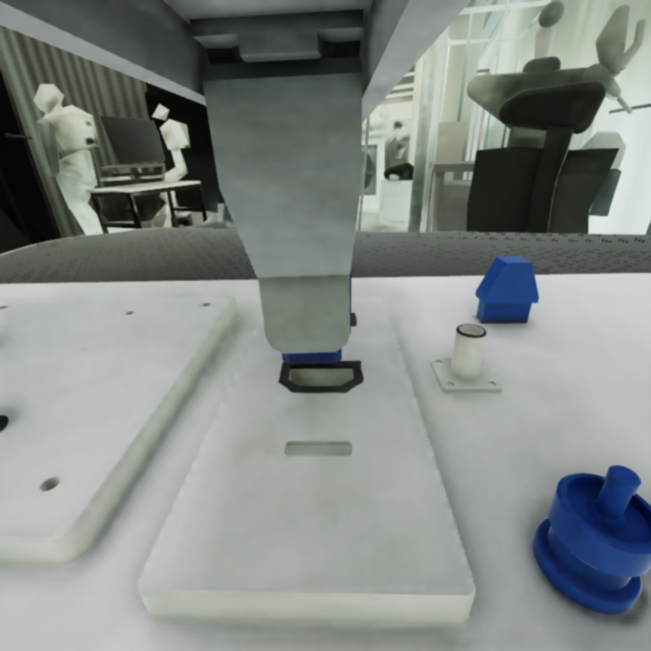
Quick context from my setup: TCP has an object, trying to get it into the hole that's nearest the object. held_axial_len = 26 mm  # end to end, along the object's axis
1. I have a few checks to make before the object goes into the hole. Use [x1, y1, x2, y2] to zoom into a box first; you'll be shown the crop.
[220, 320, 360, 460]
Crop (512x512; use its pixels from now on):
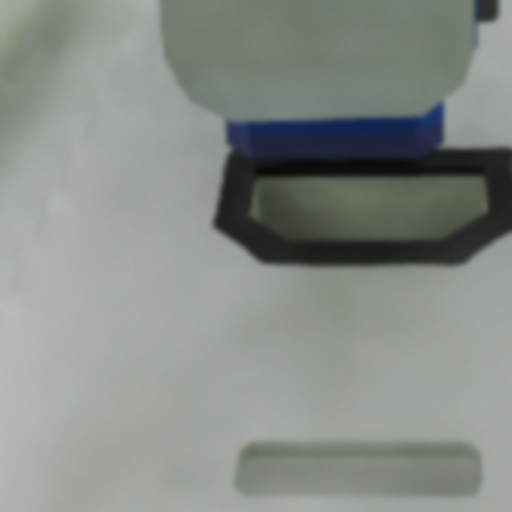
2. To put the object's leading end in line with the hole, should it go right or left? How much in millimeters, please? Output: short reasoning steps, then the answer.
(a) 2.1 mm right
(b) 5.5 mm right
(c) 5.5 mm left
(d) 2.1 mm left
Bottom at (336, 131), hole at (367, 201)
Gap along the axis ≈ 4.4 mm
Pushed straight in, it lands at (339, 179)
Its miss has a component of 27.4 px left
Scale that way ≈ 12.82 px/mm
Offset = 27.4 / 12.82 = 2.1 mm
So: a
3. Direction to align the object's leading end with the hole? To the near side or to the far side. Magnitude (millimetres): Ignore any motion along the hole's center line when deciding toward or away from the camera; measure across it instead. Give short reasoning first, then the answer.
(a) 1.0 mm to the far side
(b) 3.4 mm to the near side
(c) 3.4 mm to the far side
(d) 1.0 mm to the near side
Bottom at (336, 131), hole at (367, 201)
Gap along the axis ≈ 4.4 mm
Pushed straight in, it lands at (339, 179)
Its miss has a component of 24.1 px to the far side
Scale that way ≈ 7.16 px/mm
Offset = 24.1 / 7.16 = 3.4 mm
So: b
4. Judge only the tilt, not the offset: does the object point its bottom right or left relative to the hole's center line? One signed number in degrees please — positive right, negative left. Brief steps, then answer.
Bottom at (336, 131)
10 mm back along its center line: (331, 15)
If it were straight, that would be at (330, 15)
The difference has a component of 1.2 px right
At about 13.48 px/mm, that's 1.2 / 13.48 = 0.1 mm
Its top leans asin(0.1 / 10) = 1° that way, so its bottom points left
So: -1
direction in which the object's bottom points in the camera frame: [0.02, 0.90, 0.44]
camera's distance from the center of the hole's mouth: 9.9 cm
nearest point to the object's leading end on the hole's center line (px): (365, 153)
